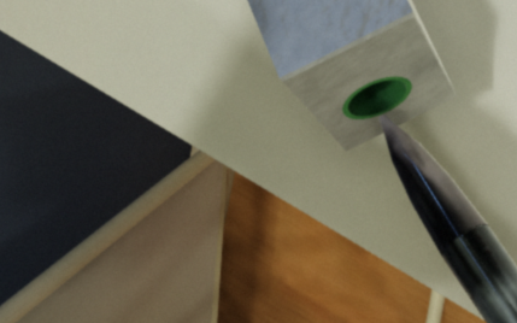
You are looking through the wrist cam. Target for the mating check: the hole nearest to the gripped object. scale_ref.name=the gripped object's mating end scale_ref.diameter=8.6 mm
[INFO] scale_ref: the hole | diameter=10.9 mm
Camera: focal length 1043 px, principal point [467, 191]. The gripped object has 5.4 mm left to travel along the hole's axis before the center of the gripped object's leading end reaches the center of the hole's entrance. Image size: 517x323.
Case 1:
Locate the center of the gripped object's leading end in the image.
[382, 117]
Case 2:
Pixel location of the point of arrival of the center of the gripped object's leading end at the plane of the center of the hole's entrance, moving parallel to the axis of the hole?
[370, 90]
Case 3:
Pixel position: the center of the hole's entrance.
[377, 98]
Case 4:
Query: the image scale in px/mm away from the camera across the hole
2.6
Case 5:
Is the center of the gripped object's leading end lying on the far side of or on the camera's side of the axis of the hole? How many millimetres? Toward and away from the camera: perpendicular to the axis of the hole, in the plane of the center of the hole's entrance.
3.7 mm to the camera's side
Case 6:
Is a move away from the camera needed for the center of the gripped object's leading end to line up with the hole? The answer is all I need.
Yes
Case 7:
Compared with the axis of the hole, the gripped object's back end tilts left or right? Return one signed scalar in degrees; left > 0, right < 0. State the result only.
-9
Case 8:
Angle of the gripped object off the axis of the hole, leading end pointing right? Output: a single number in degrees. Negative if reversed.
-9
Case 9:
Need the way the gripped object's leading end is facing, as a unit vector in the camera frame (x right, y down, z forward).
[-0.54, -0.77, 0.34]
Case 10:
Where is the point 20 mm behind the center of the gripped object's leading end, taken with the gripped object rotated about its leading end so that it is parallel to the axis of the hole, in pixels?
[427, 219]
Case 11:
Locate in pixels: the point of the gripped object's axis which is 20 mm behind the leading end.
[445, 209]
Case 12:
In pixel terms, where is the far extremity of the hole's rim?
[383, 111]
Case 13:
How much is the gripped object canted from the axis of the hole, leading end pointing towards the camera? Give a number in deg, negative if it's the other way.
-1
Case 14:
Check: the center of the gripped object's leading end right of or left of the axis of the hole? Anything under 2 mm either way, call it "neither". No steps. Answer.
neither
